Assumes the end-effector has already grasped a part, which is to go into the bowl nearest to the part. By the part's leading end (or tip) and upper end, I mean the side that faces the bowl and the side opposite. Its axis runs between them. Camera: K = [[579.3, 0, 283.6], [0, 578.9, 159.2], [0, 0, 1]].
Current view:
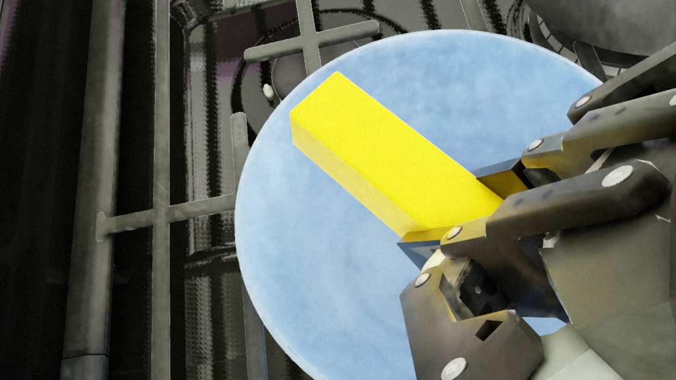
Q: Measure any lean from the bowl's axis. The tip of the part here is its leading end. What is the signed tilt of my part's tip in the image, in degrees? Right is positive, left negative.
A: -8°

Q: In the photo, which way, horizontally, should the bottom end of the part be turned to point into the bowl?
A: Right

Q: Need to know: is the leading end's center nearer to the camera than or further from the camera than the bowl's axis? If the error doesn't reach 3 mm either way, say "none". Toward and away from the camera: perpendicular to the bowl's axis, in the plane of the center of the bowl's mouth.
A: none
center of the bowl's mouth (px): [435, 197]
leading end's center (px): [389, 185]
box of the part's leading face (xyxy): [292, 104, 496, 281]
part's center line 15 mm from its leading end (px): [392, 169]
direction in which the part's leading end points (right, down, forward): [0.08, 0.44, 0.89]
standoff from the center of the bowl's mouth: 13 mm
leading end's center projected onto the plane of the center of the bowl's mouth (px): [390, 199]
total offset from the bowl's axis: 18 mm
